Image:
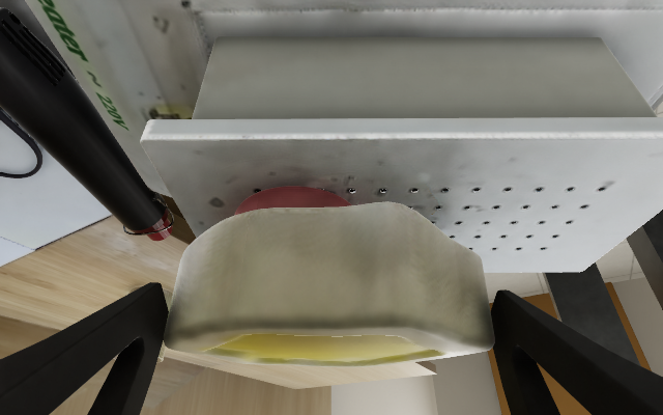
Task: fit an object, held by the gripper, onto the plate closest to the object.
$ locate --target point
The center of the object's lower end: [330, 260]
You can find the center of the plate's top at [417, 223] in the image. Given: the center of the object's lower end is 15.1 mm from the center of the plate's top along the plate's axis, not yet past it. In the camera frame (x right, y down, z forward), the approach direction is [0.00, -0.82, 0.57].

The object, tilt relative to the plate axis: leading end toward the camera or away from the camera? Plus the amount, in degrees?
Toward, 6.4°
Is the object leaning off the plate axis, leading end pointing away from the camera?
No
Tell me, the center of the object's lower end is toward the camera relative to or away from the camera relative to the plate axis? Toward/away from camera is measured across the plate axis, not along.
Toward
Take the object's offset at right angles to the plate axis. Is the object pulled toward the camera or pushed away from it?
pulled
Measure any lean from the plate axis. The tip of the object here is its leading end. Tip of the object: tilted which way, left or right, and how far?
1.7° to the right
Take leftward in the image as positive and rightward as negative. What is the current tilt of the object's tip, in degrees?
-1.7°
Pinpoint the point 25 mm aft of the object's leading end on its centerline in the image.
[329, 338]
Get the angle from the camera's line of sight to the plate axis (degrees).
58.9°
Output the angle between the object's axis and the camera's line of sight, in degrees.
70.1°
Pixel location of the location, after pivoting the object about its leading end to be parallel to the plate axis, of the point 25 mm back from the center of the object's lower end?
[330, 336]
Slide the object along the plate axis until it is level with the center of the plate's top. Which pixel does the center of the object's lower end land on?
[330, 222]
